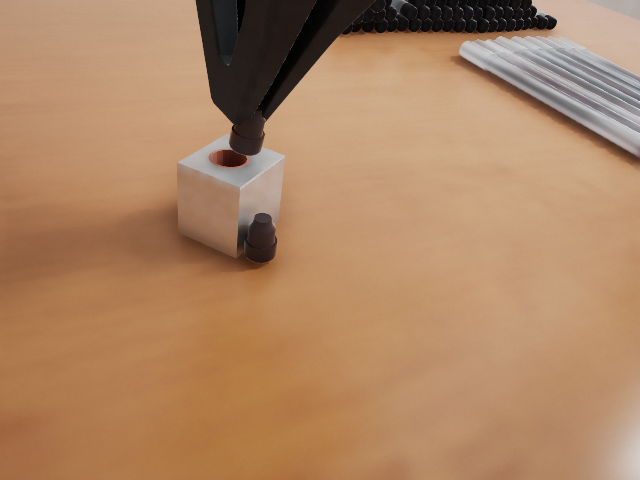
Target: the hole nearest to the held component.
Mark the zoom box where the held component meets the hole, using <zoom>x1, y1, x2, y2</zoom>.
<zoom>180, 90, 300, 210</zoom>
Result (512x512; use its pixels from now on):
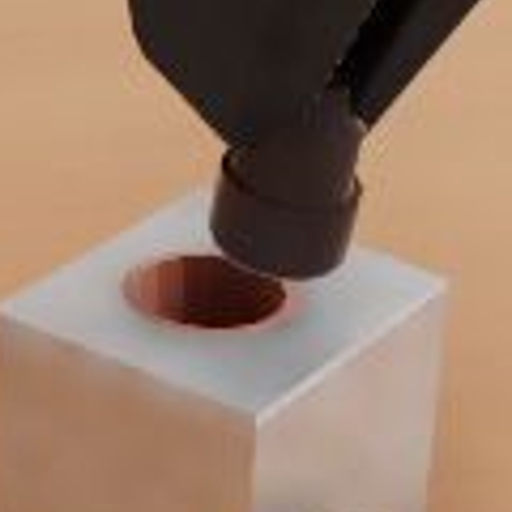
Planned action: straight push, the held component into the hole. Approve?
Not yet. Tilt the held component's back end 8° left, pivoting on its bottom. Move the held component 4.0 mm left. Then guide it straight in.
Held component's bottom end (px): [275, 251]
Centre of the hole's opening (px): [210, 291]
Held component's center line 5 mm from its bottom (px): [290, 184]
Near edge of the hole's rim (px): [208, 328]
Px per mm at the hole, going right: 15.5
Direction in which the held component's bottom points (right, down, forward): [-0.27, 0.76, 0.59]
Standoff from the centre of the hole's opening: 3.3 mm
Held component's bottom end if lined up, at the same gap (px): [212, 245]
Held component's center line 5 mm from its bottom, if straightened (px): [279, 181]
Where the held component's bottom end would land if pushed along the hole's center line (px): [272, 297]
